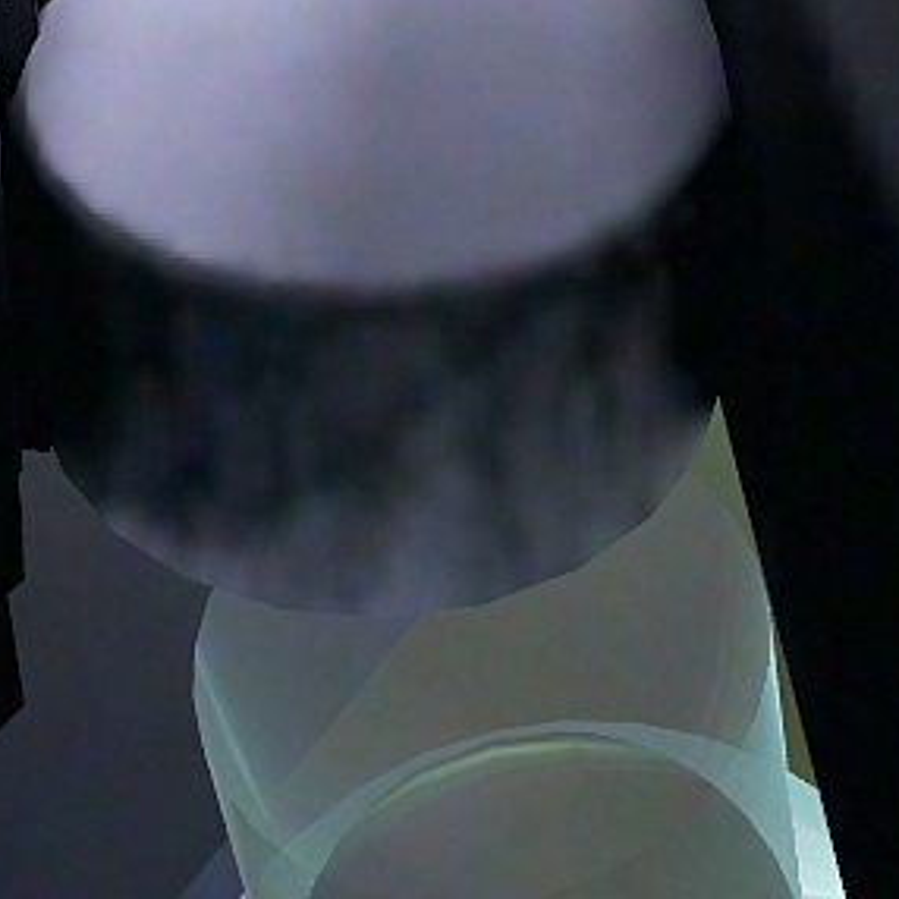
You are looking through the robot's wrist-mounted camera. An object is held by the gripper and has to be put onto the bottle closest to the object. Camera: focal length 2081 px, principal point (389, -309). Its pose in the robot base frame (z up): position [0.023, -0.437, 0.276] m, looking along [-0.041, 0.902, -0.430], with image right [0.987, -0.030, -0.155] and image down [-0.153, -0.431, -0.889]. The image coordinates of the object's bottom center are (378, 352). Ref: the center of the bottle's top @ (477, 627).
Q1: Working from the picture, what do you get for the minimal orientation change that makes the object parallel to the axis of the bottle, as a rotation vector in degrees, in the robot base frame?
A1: [-1, -8, 0]

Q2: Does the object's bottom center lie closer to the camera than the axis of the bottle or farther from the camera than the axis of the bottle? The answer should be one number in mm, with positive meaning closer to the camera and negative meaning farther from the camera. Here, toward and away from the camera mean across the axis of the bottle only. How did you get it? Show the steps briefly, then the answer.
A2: Bottom at (378, 352), bottle at (477, 627)
Gap along the axis ≈ 11.4 mm
Pushed straight on, it lands at (424, 569)
Its miss has a component of 68.0 px farther from the camera
Scale that way ≈ 21.24 px/mm
Offset = 68.0 / 21.24 = 3.2 mm
=> -3.2

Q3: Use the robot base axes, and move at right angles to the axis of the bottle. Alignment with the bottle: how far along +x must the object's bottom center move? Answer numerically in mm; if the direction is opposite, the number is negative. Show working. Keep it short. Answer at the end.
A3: Move right ≈ 1.6 mm, along [0.99, 0.11, 0.00]
Move farther from the camera ≈ -3.2 mm, along [-0.11, 0.99, 0.00]
x: 1.6 × 0.99 + -3.2 × -0.11 = 1.9 mm
=> 1.9

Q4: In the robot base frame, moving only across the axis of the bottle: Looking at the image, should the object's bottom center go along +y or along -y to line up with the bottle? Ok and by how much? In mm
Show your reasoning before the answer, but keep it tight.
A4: Move right ≈ 1.6 mm, along [0.99, 0.11, 0.00]
Move farther from the camera ≈ -3.2 mm, along [-0.11, 0.99, 0.00]
y: 1.6 × 0.11 + -3.2 × 0.99 = -3.0 mm
=> 3.0 mm -y

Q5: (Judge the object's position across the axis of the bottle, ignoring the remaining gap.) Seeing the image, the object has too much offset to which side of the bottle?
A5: The left

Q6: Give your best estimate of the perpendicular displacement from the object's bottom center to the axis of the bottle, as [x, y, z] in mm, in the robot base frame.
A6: [1.9, -3.0, 0.0]

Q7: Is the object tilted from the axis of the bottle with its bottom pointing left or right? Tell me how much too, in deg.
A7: 8 degrees left
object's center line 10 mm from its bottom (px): (374, 135)
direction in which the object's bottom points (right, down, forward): [0.01, 0.90, 0.44]
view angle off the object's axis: 46 degrees
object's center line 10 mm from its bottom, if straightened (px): (333, 136)
